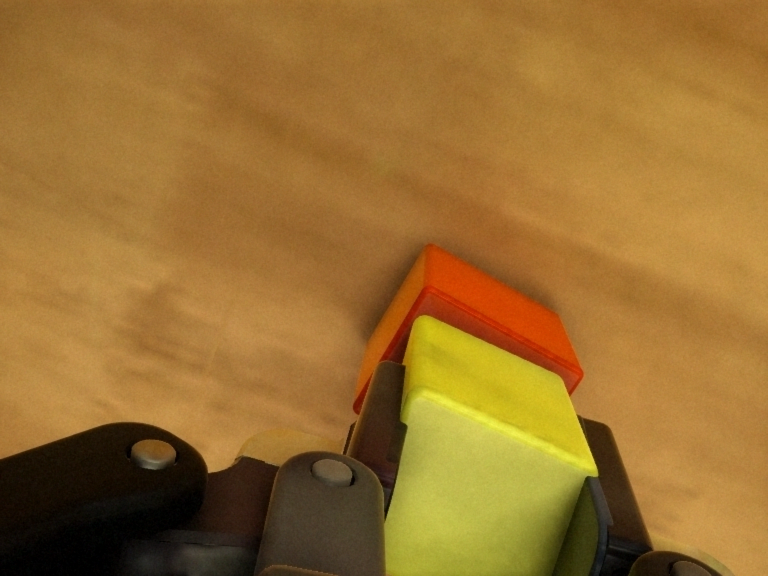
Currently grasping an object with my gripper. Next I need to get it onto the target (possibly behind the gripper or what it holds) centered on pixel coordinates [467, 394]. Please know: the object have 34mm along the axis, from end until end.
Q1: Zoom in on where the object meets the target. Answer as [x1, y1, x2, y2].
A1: [270, 200, 640, 570]
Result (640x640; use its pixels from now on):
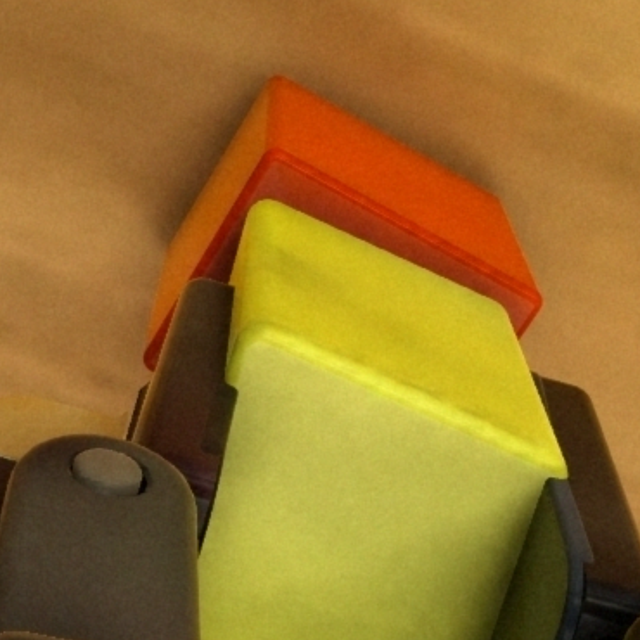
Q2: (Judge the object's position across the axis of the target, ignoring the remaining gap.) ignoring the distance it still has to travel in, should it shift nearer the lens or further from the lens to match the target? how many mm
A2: nearer the lens, 3.7 mm
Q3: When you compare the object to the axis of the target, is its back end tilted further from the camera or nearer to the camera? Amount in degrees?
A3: 1° nearer
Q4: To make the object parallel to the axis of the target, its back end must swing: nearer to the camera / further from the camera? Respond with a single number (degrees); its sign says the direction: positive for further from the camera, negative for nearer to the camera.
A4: 1
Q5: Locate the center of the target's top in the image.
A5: x=340, y=335
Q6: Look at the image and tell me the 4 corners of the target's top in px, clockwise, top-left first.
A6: x=273, y=144, x=552, y=302, x=403, y=513, x=136, y=368
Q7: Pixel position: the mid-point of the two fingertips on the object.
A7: x=355, y=426
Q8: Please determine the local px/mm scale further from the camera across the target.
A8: 8.9
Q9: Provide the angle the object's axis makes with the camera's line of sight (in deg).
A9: 24
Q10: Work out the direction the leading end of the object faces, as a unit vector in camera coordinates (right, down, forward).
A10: [0.07, -0.27, 0.96]
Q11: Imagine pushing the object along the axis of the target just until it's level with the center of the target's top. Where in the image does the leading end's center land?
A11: x=343, y=368
